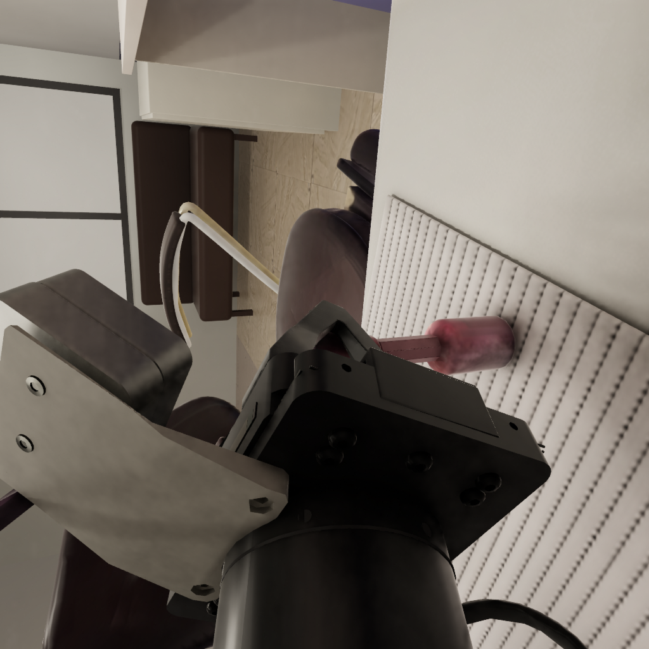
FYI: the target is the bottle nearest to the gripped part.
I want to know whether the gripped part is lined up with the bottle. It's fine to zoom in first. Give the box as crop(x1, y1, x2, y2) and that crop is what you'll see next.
crop(280, 290, 420, 430)
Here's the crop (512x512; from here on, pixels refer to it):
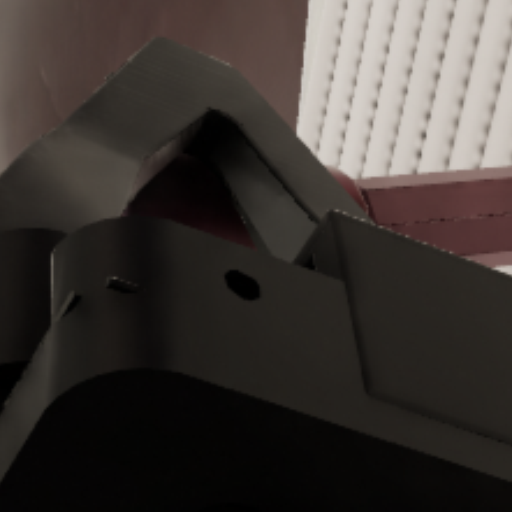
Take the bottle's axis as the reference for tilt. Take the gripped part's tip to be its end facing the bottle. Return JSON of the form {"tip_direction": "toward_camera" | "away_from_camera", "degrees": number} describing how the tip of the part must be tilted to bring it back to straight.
{"tip_direction": "toward_camera", "degrees": 12.4}
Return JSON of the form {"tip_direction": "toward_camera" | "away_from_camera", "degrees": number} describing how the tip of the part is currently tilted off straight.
{"tip_direction": "away_from_camera", "degrees": 12.4}
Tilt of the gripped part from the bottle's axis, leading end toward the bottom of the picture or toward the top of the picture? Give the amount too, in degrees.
down, 9.0°
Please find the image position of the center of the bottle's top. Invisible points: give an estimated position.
(353, 230)
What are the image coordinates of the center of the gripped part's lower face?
(329, 233)
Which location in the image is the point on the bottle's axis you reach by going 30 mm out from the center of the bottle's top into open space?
(122, 252)
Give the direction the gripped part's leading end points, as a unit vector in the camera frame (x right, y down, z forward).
[0.83, 0.12, 0.55]
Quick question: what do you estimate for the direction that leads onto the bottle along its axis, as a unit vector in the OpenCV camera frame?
[0.92, -0.06, 0.38]
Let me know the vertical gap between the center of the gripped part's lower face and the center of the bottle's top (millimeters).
3.4 mm
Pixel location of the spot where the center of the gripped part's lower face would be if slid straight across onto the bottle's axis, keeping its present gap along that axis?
(328, 232)
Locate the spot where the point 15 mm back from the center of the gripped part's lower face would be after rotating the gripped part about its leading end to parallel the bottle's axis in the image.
(215, 244)
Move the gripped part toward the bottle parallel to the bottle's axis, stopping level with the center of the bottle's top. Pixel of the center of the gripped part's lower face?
(353, 230)
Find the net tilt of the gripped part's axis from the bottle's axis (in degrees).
15.3°
